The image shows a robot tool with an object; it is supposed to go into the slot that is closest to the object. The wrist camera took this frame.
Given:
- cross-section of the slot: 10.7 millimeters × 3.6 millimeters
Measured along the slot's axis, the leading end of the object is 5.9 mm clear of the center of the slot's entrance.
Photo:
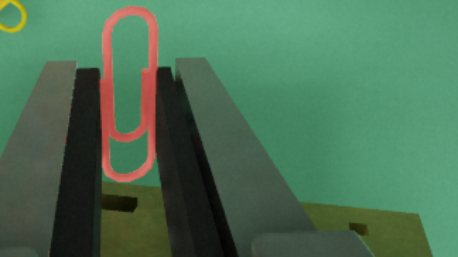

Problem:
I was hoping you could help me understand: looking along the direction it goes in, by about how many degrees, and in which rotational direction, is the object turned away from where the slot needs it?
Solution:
29° counterclockwise

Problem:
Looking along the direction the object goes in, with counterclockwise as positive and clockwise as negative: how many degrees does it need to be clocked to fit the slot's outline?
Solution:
-29°
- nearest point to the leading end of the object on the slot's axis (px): (102, 169)
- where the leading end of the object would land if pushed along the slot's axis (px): (130, 213)
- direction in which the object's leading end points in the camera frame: [-0.02, 0.85, 0.52]
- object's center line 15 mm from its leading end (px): (128, 94)

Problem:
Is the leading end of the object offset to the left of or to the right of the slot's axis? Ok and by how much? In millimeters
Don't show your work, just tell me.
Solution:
4 mm right

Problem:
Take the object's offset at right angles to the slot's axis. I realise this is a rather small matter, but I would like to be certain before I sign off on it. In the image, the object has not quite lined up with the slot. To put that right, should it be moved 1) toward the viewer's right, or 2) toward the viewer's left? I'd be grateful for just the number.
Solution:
2

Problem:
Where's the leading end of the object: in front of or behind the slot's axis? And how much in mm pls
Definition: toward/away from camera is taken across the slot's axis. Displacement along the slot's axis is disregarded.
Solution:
3 mm in front

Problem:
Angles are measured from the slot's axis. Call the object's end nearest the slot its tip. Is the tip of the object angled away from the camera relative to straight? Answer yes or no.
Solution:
yes

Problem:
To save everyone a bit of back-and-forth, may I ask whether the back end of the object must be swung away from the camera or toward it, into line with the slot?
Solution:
Away

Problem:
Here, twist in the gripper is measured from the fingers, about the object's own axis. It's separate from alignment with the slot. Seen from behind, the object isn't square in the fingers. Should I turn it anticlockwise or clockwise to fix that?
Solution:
clockwise

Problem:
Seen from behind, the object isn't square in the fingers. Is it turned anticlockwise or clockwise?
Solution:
anticlockwise
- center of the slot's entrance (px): (103, 201)
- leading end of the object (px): (129, 180)
